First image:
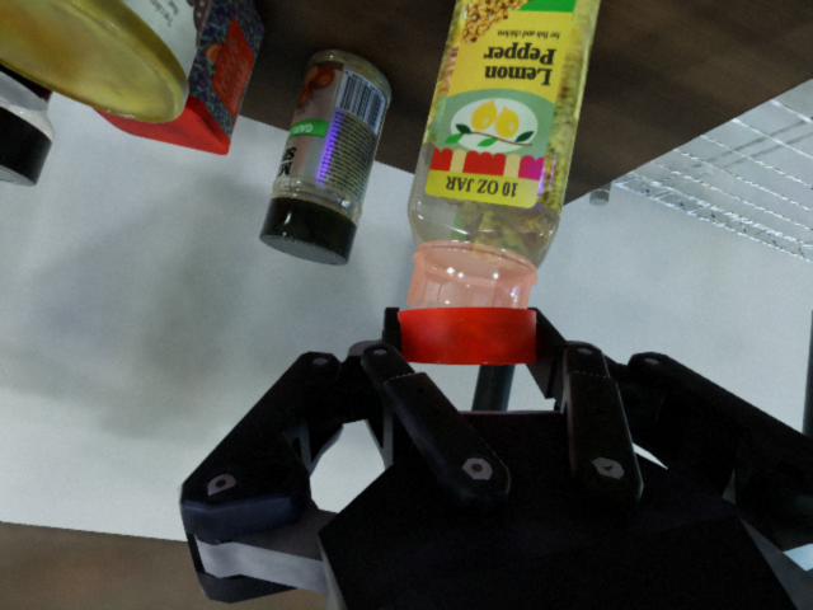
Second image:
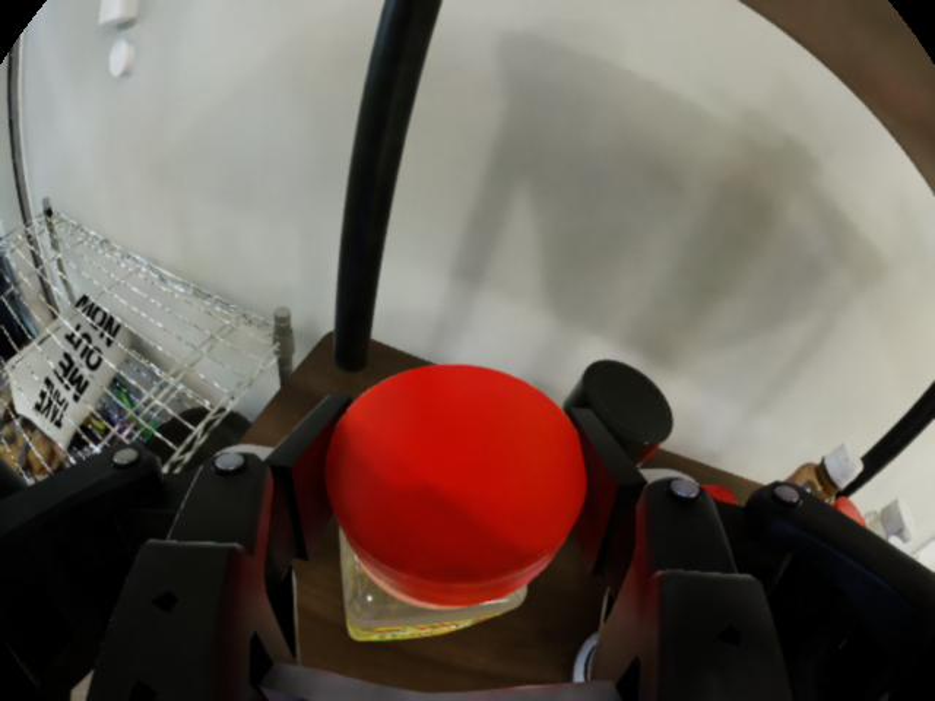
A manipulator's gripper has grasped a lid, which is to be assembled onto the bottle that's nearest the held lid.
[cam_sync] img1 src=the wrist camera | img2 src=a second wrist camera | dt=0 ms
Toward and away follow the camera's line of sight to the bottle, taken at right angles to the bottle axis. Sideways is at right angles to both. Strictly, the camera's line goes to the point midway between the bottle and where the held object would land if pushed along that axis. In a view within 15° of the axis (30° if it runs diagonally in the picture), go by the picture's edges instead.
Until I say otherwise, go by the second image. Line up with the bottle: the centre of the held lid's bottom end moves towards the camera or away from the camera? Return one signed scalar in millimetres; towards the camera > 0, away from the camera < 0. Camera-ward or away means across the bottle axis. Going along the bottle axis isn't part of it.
-0.7
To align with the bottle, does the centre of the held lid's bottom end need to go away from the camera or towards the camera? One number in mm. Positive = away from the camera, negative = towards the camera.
+0.7
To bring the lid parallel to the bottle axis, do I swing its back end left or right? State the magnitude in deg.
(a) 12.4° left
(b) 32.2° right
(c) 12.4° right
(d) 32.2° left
c
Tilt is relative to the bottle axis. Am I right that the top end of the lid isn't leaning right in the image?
Yes
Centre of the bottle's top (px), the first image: [472, 272]
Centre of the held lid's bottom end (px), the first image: [464, 312]
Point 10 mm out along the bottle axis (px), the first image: [467, 295]
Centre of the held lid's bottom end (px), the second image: [454, 496]
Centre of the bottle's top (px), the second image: [440, 519]
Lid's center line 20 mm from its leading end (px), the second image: [457, 450]
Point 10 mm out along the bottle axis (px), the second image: [448, 505]
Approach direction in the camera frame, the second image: [-0.27, 0.71, 0.65]
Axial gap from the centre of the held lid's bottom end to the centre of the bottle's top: 17.3 mm
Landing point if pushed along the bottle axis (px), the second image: [439, 521]
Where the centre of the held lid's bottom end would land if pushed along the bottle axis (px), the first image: [473, 272]
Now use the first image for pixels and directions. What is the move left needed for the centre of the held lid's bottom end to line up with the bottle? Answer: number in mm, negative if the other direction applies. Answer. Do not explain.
+0.2
